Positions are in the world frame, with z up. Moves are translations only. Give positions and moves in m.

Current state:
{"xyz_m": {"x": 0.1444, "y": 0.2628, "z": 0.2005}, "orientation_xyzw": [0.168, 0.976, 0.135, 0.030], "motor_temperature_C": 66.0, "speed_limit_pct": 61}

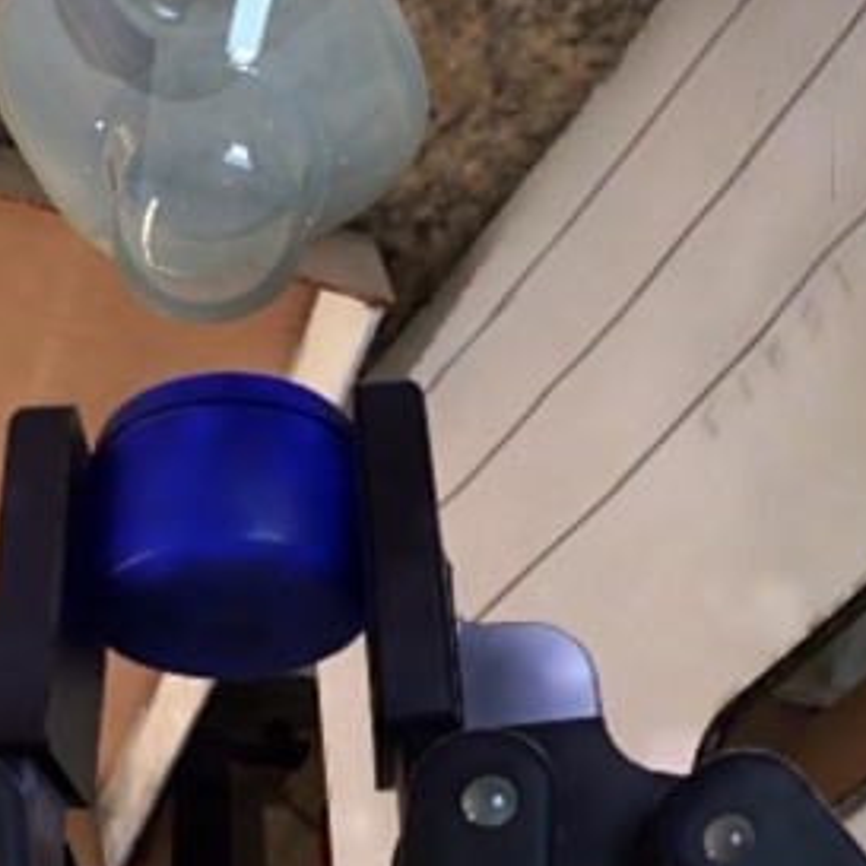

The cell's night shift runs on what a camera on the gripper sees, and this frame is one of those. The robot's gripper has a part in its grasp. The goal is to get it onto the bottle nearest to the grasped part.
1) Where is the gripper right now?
{"x": 0.1444, "y": 0.2628, "z": 0.2005}
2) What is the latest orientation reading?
[0.168, 0.976, 0.135, 0.030]
